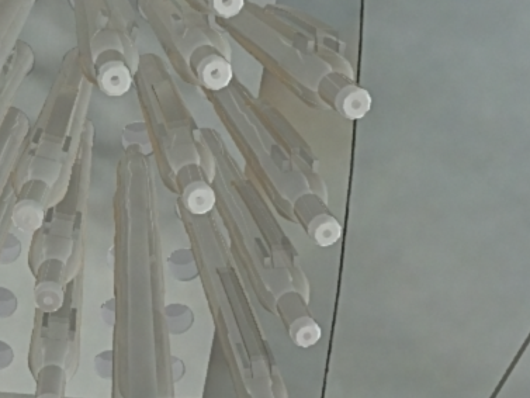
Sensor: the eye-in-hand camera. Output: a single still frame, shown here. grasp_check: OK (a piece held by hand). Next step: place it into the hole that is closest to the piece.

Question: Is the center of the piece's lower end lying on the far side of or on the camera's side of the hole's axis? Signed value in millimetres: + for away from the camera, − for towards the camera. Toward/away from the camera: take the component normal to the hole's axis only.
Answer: +1.7

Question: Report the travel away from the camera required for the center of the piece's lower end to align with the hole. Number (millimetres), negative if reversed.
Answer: -1.7

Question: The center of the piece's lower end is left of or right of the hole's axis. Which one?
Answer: left

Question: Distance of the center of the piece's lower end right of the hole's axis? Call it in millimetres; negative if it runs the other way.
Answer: -1.6

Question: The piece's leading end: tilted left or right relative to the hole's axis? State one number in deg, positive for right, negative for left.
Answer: +1

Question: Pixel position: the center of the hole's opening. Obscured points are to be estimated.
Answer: (139, 139)

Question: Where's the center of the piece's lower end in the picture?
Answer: (134, 149)

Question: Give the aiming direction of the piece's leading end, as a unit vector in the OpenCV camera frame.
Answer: [0.00, -0.39, 0.92]

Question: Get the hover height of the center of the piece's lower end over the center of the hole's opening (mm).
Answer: 2.3 mm

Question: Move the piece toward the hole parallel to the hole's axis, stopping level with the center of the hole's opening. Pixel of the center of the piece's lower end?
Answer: (134, 146)

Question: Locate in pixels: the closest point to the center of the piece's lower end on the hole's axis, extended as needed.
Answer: (140, 142)

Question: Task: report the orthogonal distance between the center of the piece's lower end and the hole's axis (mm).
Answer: 2.4 mm

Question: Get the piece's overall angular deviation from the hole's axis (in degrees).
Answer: 1°
